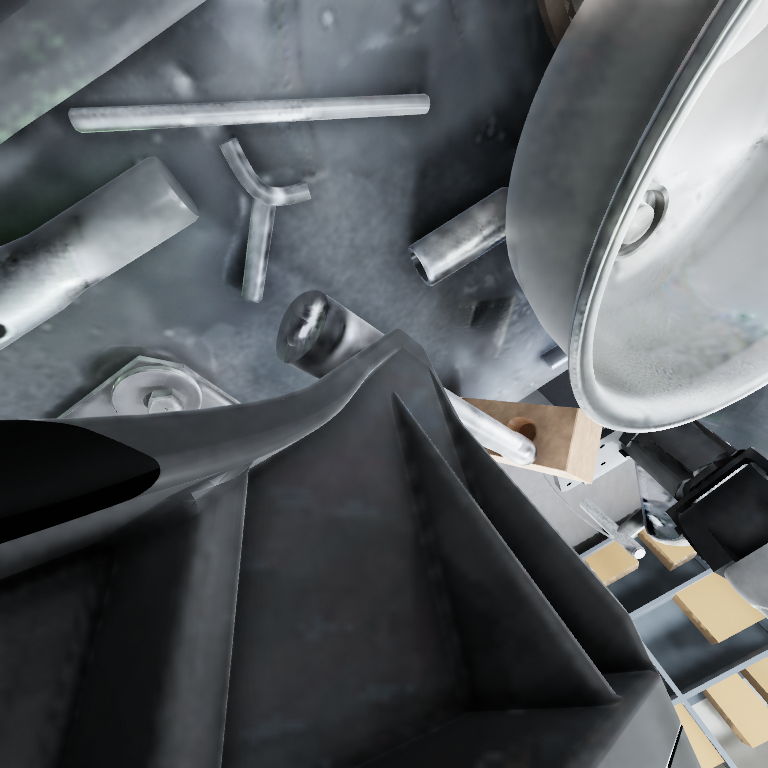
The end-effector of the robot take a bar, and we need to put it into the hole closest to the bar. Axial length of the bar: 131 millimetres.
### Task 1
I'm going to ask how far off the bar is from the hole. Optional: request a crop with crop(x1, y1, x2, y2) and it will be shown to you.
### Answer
crop(440, 380, 580, 520)
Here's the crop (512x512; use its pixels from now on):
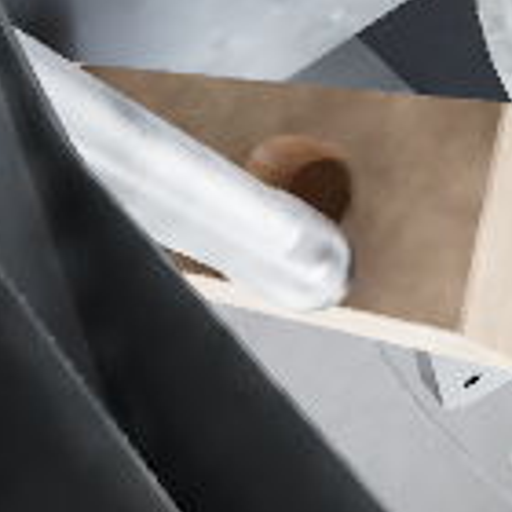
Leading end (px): [301, 259]
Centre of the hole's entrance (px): [294, 186]
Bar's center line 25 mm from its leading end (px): [220, 213]
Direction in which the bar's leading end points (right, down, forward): [0.64, 0.34, 0.69]
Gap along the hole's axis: 2.9 mm
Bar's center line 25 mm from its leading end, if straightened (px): [203, 211]
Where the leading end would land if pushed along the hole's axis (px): [311, 264]
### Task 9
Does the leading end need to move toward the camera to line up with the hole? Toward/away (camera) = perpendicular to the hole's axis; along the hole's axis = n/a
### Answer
No
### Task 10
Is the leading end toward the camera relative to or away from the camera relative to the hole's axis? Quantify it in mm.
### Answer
Toward, 7.3 mm
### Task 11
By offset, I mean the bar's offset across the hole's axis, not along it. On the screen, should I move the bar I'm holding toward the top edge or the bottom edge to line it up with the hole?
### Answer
top
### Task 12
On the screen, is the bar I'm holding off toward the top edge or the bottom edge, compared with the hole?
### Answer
bottom
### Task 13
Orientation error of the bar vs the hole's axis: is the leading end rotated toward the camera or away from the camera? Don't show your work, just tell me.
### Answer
Away
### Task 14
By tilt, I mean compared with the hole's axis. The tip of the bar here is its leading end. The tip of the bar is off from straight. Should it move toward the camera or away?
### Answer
toward
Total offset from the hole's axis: 10.9 mm
